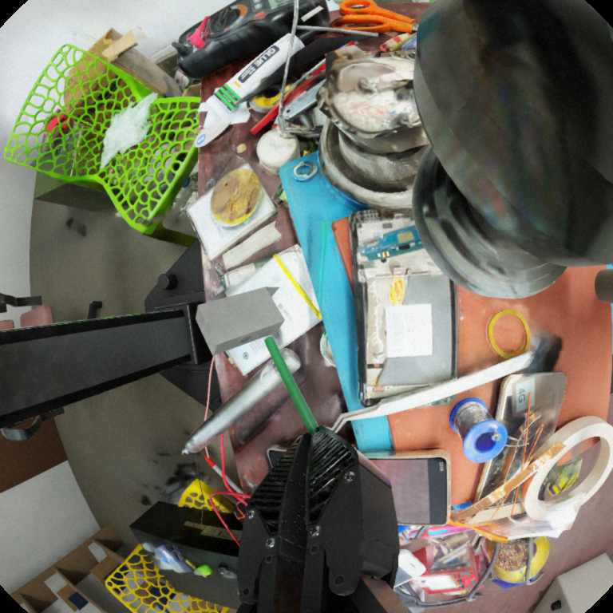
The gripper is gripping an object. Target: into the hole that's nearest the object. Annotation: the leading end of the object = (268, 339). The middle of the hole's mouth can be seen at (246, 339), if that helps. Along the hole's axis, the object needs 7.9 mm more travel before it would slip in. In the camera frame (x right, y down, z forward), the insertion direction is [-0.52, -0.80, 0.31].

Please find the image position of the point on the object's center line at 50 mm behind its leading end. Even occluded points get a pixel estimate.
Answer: (302, 407)

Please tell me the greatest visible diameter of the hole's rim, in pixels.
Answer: 12 px

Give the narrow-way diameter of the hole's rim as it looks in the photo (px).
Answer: 4 px

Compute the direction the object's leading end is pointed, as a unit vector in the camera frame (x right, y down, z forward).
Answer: [-0.45, -0.76, 0.47]

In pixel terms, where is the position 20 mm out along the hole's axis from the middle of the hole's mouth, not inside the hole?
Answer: (260, 364)

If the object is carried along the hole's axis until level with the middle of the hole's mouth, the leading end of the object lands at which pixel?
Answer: (262, 329)

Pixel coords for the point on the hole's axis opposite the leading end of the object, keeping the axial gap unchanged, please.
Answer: (251, 349)

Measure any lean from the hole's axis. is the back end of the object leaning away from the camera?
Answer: no

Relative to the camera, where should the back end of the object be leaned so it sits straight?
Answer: Away from the camera

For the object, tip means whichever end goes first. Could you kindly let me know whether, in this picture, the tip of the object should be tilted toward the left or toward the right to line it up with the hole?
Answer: The tip should be tilted toward the left.

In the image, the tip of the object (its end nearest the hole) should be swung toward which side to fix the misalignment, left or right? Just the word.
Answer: left

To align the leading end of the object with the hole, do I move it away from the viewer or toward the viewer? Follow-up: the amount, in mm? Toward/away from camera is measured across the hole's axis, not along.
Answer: away, 1.4 mm

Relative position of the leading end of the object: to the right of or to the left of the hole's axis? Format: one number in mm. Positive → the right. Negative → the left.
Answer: 12.9

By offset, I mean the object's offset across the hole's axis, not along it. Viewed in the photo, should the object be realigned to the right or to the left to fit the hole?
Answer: Left
